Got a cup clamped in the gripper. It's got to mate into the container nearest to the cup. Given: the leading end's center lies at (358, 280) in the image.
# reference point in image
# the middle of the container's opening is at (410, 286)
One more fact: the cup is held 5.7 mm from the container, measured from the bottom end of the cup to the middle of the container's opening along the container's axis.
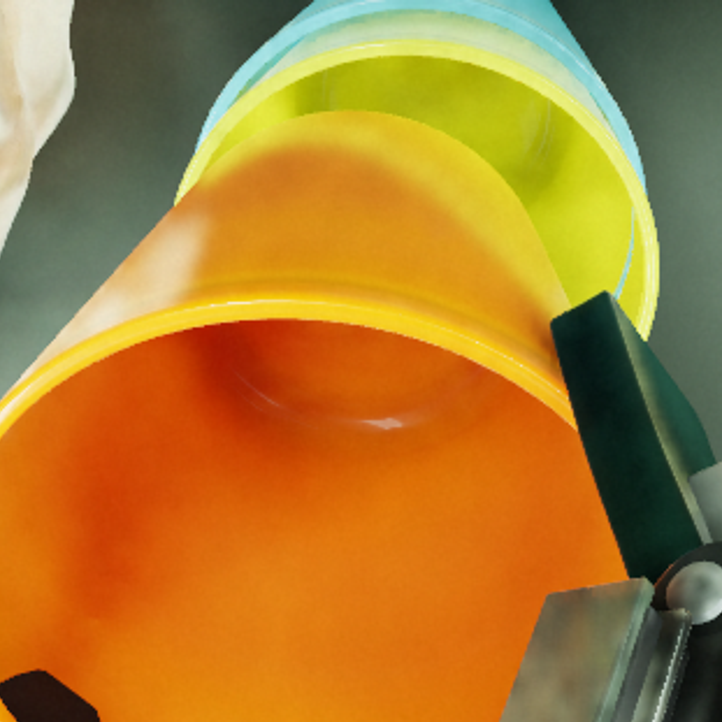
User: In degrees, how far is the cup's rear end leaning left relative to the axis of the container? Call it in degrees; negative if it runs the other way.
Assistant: -1
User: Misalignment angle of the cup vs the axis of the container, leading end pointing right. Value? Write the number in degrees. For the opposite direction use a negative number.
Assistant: -1
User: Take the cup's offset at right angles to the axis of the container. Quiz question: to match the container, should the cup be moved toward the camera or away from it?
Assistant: Away from it
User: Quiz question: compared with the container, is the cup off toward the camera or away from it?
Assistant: Toward it
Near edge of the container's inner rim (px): (451, 58)
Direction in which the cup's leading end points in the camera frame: [0.04, -0.55, 0.84]
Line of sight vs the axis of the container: 27°
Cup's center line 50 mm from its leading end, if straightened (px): (321, 459)
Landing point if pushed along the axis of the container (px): (361, 264)
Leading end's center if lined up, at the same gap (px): (408, 302)
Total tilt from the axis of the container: 1°
